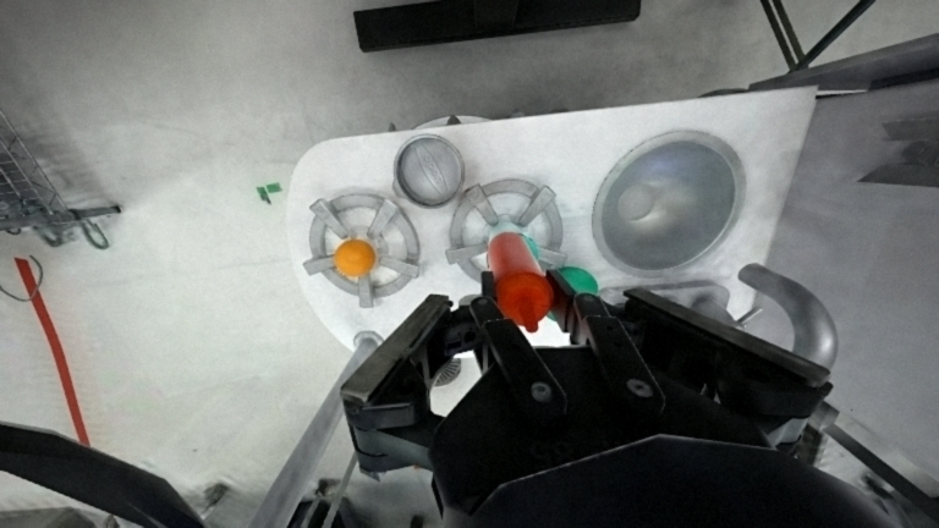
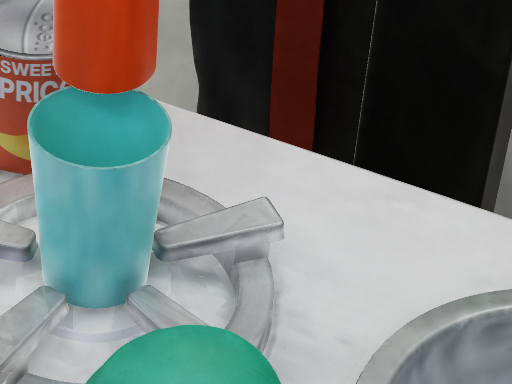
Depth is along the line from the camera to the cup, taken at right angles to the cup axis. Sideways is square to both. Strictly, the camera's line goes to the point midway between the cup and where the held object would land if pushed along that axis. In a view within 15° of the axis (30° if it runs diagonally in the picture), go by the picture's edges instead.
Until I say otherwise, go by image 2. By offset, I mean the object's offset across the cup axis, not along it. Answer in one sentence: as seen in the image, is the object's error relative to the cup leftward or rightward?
Its error is rightward.

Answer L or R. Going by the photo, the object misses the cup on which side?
R

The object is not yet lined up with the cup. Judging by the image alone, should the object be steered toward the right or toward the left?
Toward the left

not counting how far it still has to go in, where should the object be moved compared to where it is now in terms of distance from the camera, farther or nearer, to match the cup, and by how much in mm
nearer, 13.9 mm

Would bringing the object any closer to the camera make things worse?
No

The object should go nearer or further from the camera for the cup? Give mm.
Nearer, 13.9 mm.
